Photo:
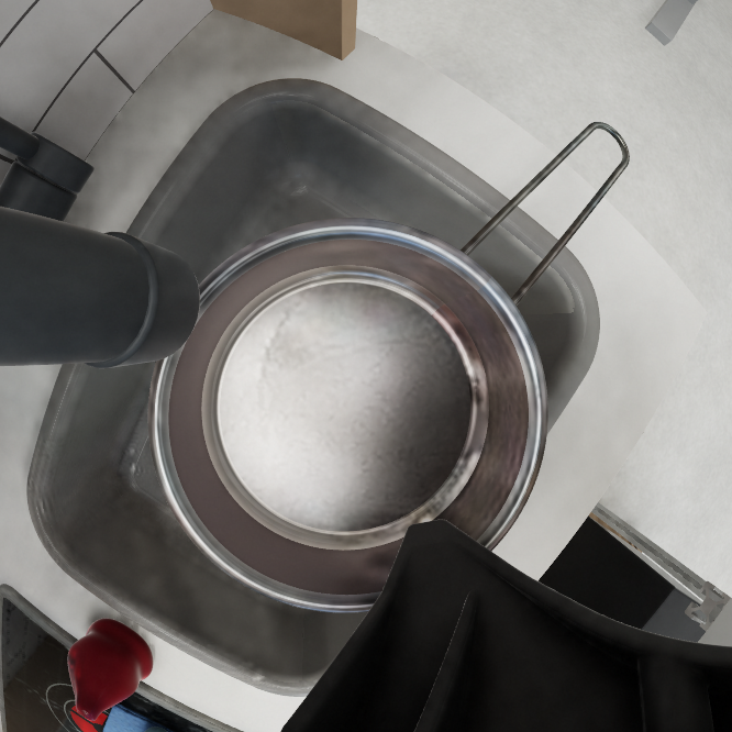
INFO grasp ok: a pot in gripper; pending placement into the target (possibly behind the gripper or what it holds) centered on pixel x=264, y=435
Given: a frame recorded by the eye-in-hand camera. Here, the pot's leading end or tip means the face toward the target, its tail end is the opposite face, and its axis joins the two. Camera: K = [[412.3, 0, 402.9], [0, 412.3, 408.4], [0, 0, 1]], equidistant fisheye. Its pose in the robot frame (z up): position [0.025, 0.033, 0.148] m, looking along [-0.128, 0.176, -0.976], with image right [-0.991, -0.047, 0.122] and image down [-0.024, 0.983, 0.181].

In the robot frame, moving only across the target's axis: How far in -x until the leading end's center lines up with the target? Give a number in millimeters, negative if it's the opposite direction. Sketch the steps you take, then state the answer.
Move right ≈ -30.2 mm, along [-1.00, -0.05, 0.00]
Move down in the image ≈ 11.0 mm, along [-0.05, 1.00, 0.00]
x: -30.2 × -1.0 + 11.0 × -0.05 = 29.6 mm
Answer: -29.6
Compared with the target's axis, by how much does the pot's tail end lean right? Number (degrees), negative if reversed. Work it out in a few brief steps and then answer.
Leading end at (347, 413)
30 mm back along its center line: (355, 435)
If it were straight, that would be at (345, 438)
The difference has a component of 9.6 px right
At about 4.36 px/mm, that's 9.6 / 4.36 = 2.2 mm
Its tail end leans asin(2.2 / 30) = 4° that way, so its leading end points left
Answer: 4
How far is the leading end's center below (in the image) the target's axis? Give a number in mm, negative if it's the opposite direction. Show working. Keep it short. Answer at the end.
Leading end at (347, 413), target at (264, 435)
Gap along the axis ≈ 19.5 mm
Pushed straight in, it lands at (347, 402)
Its miss has a component of 31.0 px up in the image
Scale that way ≈ 2.81 px/mm
Offset = 31.0 / 2.81 = 11.0 mm
Answer: -11.0
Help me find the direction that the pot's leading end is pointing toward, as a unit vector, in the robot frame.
[0.07, 0.02, -1.00]
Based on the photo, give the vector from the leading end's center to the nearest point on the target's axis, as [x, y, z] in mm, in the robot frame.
[29.7, 12.4, 0.0]
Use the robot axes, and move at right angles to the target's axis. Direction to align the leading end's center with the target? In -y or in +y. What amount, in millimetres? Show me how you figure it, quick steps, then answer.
Move right ≈ -30.2 mm, along [-1.00, -0.05, 0.00]
Move down in the image ≈ 11.0 mm, along [-0.05, 1.00, 0.00]
y: -30.2 × -0.05 + 11.0 × 1.0 = 12.5 mm
Answer: +y, 12.5 mm
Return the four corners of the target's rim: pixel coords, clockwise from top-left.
(266, 72), (607, 308), (310, 702), (27, 531)
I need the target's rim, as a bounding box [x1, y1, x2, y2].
[27, 72, 607, 702]
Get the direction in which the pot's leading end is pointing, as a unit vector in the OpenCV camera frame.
[-0.19, -0.16, 0.97]
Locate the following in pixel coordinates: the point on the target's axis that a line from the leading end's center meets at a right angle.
(251, 450)
